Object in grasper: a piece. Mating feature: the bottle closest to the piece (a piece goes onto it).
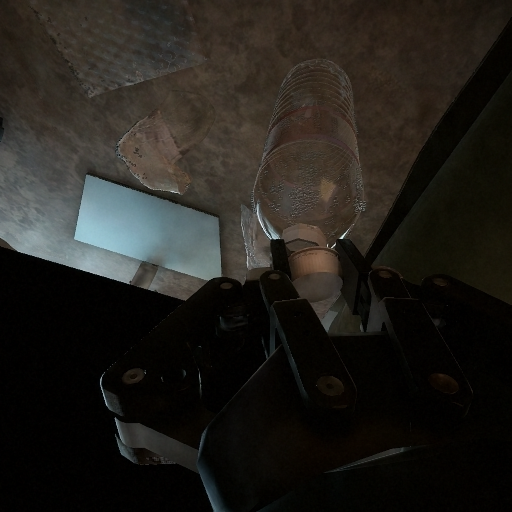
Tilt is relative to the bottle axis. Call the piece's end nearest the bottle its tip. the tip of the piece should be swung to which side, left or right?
right

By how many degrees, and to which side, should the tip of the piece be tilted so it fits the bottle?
14° to the right

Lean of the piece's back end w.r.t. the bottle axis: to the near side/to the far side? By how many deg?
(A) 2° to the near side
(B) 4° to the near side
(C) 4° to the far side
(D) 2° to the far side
C

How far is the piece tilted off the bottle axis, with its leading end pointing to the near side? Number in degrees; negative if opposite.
4
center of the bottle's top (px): (300,255)
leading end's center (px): (310,265)
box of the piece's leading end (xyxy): [280, 245, 340, 282]
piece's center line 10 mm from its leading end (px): (314,281)
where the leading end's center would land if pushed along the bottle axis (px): (311,256)
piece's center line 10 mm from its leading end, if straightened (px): (309,280)
